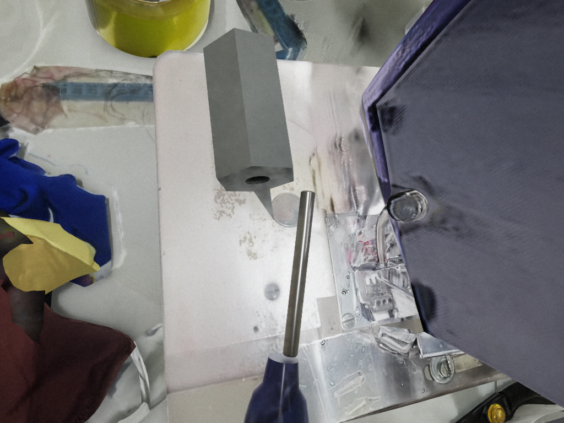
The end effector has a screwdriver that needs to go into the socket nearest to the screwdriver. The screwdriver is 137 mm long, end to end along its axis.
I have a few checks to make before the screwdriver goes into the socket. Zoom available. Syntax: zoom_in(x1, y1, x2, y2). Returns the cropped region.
zoom_in(230, 120, 400, 290)
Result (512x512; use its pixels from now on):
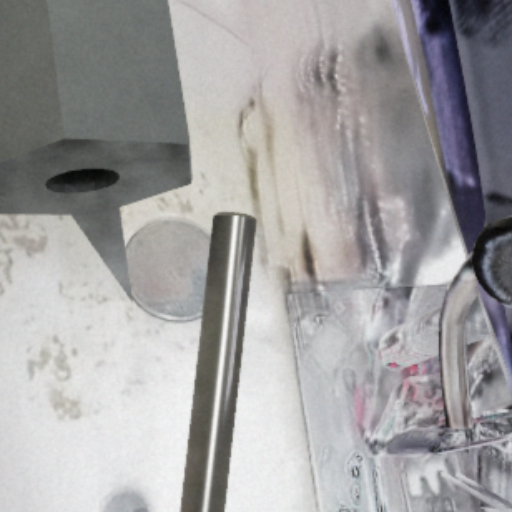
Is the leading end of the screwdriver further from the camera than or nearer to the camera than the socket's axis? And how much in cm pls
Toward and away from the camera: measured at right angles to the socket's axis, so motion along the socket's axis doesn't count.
1.05 cm further
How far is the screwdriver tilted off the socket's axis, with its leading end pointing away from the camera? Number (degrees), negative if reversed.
-8
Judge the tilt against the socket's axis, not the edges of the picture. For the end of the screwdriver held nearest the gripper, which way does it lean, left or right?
left
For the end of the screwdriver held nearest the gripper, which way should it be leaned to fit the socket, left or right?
right
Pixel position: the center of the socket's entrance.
[82, 181]
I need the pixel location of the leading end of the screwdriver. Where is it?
[235, 214]
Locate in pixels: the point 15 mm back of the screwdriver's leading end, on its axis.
[221, 353]
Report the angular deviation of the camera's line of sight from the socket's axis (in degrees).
72
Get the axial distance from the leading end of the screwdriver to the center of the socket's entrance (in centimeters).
0.28
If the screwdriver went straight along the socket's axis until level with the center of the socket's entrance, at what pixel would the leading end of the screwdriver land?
[231, 190]
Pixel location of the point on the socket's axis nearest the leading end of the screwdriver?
[86, 208]
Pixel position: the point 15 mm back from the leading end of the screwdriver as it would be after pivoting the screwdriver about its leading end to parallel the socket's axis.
[257, 351]
